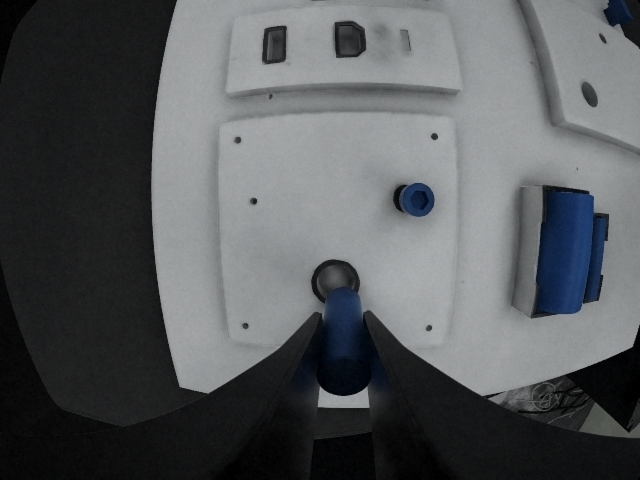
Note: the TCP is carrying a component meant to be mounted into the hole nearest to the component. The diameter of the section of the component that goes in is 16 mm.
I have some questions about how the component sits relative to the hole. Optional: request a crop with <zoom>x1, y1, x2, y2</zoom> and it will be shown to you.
<zoom>240, 230, 410, 400</zoom>
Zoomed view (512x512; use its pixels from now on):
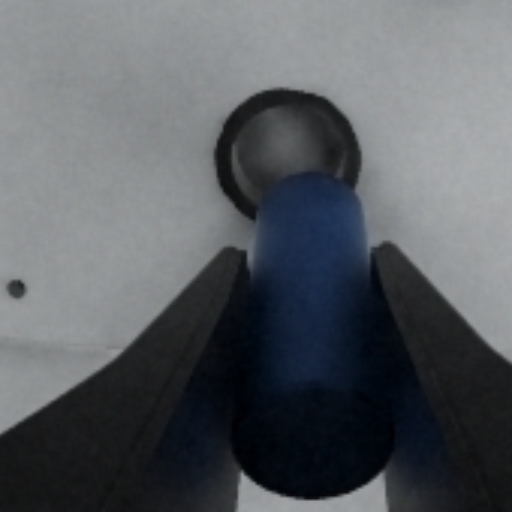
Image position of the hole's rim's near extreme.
(290, 105)
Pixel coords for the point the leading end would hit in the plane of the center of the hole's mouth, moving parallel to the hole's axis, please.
(310, 213)
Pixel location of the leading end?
(310, 219)
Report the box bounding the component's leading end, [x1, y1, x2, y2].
[257, 170, 364, 265]
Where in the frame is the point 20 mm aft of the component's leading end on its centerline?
(310, 288)
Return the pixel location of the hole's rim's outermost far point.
(285, 215)
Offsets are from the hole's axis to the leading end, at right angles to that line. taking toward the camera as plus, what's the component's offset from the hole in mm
-8.0 mm
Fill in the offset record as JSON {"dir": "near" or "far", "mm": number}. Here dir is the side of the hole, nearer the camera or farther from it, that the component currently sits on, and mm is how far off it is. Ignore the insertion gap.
{"dir": "far", "mm": 8.0}
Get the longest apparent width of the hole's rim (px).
115
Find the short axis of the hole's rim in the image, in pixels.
109
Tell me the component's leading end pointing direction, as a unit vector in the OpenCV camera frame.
[0.08, -0.23, 0.97]
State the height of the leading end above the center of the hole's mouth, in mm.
2.8
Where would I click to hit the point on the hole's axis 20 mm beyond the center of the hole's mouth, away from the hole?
(283, 204)
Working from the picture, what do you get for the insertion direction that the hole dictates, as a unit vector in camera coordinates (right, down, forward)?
[0.09, -0.12, 0.99]
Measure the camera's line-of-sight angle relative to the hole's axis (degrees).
16.1
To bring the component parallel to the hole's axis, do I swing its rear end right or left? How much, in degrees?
0.5 deg left
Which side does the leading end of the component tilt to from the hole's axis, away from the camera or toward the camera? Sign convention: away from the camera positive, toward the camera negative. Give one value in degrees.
-6.3
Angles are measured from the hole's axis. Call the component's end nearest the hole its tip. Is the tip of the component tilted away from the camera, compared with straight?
No
